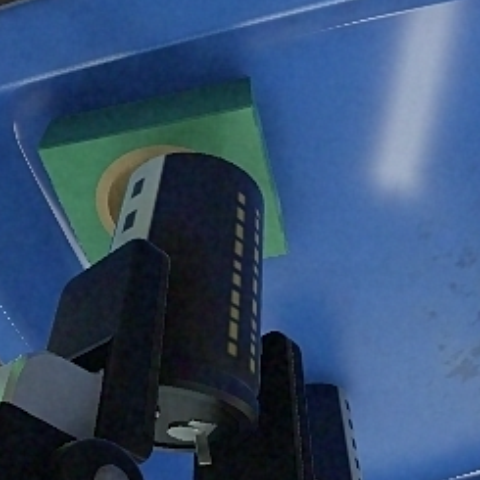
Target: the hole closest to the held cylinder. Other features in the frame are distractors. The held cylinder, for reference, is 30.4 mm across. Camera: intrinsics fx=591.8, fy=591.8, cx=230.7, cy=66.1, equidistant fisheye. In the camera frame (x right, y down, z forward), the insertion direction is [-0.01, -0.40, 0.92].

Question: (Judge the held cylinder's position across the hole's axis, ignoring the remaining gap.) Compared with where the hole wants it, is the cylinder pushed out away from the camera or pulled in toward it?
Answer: Pulled in
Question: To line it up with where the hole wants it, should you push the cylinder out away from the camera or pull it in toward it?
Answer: Push out
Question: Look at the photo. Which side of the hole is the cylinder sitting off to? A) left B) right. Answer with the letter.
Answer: B
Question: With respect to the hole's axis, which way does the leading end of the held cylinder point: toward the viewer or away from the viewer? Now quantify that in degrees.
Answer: 9° toward
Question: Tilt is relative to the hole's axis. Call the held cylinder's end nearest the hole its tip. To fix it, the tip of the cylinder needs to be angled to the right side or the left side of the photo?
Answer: It needs to be angled to the left side.
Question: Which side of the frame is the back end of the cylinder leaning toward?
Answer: Left
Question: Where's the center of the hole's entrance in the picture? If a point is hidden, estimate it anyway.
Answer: (167, 207)
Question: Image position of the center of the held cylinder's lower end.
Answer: (194, 201)
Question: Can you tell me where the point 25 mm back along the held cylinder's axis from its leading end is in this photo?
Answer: (181, 293)
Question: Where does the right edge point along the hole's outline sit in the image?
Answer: (228, 213)
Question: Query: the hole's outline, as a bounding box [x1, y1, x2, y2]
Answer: [108, 156, 228, 252]
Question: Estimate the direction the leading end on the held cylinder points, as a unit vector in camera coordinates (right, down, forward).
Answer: [0.06, -0.53, 0.85]
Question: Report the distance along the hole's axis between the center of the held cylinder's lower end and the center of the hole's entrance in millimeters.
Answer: 18.0 mm
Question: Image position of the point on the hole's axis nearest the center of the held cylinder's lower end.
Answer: (161, 253)
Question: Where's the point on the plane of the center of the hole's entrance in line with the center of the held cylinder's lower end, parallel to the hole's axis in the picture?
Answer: (197, 157)
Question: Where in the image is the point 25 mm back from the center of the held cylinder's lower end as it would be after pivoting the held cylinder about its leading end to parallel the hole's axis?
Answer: (189, 281)
